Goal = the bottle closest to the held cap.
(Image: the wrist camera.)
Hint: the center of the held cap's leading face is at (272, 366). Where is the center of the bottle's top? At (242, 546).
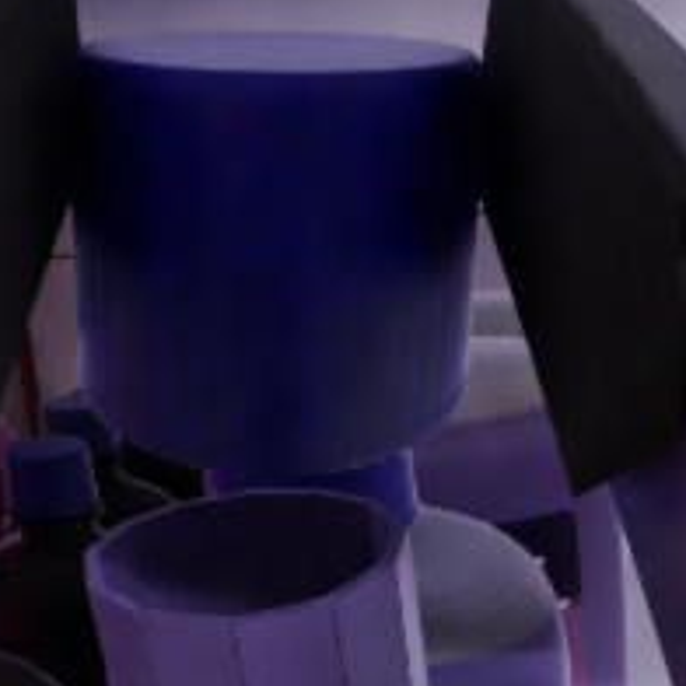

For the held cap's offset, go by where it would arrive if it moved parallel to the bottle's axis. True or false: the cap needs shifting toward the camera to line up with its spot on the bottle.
True
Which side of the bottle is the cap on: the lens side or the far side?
the far side
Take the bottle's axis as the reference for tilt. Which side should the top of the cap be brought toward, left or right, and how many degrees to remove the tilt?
Left, 7°
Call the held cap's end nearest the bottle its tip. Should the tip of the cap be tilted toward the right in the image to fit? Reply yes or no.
yes
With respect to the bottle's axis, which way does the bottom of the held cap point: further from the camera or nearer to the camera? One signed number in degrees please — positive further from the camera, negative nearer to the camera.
16
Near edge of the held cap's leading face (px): (289, 477)
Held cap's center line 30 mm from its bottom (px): (276, 78)
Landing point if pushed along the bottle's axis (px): (297, 531)
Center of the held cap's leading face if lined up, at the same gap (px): (215, 378)
